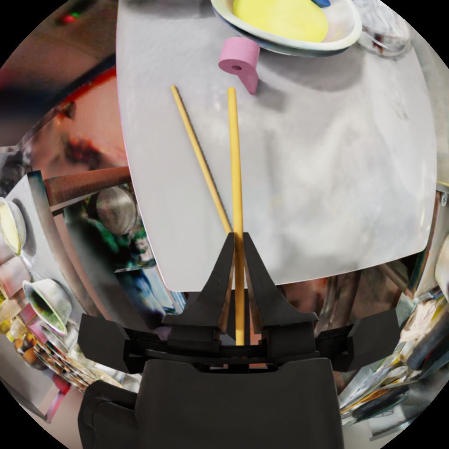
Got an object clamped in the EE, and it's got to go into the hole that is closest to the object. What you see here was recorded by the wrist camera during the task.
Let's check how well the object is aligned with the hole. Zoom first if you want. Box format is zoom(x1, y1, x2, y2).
zoom(180, 30, 280, 130)
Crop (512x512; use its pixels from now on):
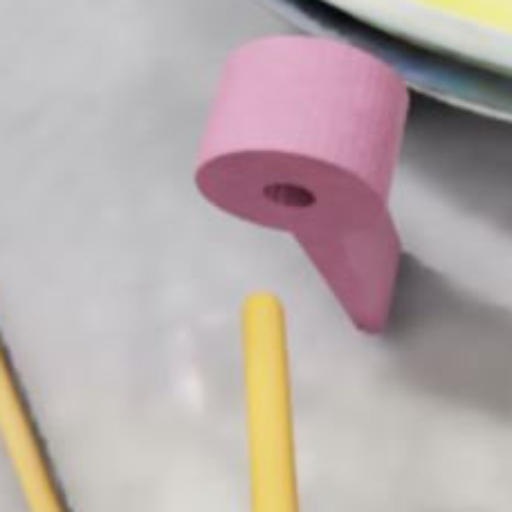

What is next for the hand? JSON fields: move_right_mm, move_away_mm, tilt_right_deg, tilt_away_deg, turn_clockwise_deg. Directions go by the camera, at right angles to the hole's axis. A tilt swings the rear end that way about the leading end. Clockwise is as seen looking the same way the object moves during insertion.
{"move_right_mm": 0.6, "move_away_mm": 5.9, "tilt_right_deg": -13, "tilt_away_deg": 12, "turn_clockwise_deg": 0}

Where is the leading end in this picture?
(261,300)

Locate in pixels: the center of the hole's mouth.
(289,195)

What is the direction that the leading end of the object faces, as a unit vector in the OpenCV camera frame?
[-0.04, -0.99, -0.16]

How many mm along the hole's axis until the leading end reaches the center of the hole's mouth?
23.9 mm

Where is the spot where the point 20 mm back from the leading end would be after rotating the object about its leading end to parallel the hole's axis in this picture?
(237,411)

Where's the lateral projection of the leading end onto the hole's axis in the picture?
(263,312)

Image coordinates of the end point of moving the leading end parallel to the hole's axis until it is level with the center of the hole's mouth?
(289,180)

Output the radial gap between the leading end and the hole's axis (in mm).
5.9

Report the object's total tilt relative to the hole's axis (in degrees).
18
